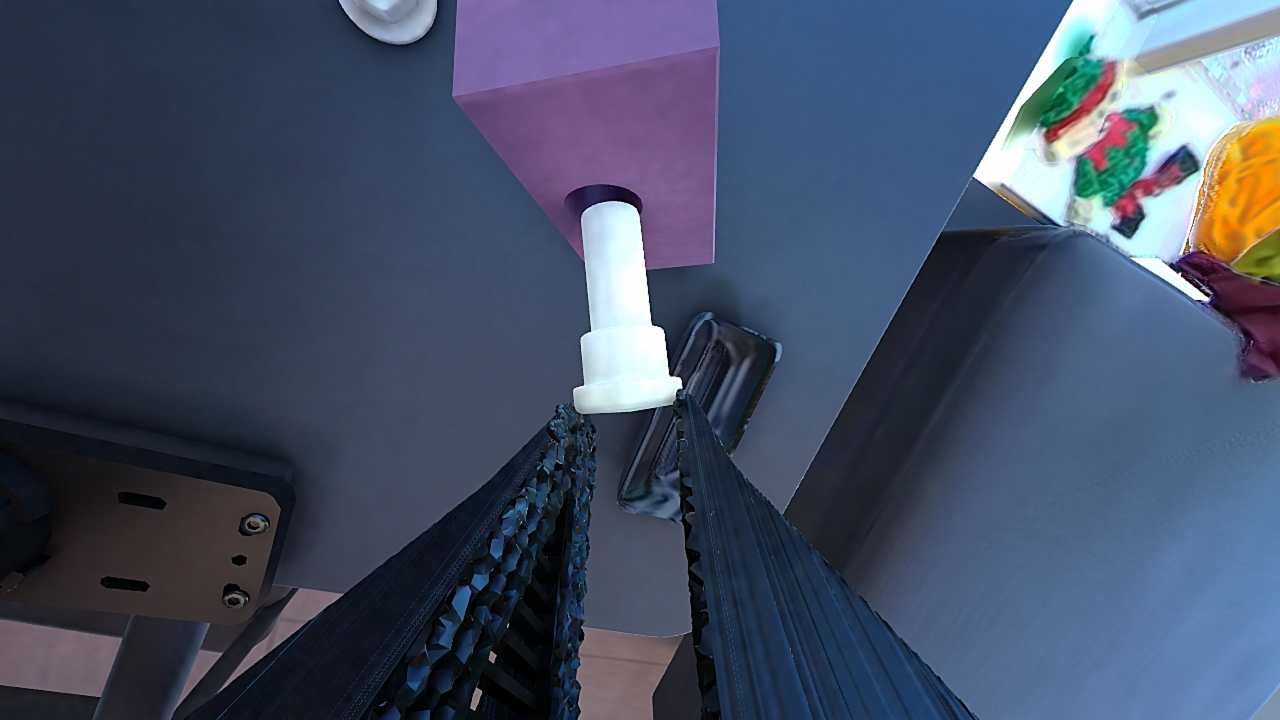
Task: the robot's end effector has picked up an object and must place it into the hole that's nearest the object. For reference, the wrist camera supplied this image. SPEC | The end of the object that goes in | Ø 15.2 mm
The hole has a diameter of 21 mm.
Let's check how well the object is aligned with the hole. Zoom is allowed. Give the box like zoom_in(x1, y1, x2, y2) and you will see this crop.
zoom_in(450, 100, 750, 400)
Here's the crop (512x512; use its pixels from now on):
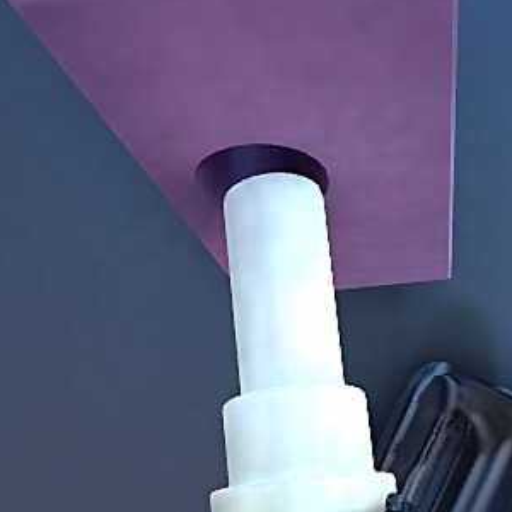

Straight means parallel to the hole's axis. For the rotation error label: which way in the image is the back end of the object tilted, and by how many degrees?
Right, 5°

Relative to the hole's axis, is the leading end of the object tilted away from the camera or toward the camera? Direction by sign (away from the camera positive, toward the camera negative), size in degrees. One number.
-2

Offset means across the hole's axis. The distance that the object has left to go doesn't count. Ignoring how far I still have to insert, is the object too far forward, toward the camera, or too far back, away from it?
It's too far forward.

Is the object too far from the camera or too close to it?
Too close to the camera, by 2.2 mm.

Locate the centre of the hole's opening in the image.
(261, 184)

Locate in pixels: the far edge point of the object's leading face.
(272, 219)

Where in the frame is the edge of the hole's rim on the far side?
(262, 217)

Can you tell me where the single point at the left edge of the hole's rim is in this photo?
(193, 183)

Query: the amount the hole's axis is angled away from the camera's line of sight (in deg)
60°

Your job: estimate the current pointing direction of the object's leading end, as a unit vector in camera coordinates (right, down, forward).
[-0.11, -0.99, 0.12]

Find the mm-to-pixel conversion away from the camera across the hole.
3.5

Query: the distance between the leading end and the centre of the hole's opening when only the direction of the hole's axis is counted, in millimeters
3.2 mm

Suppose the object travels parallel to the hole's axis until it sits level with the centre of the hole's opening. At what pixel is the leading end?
(272, 176)

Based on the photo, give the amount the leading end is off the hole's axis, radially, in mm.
2.7 mm
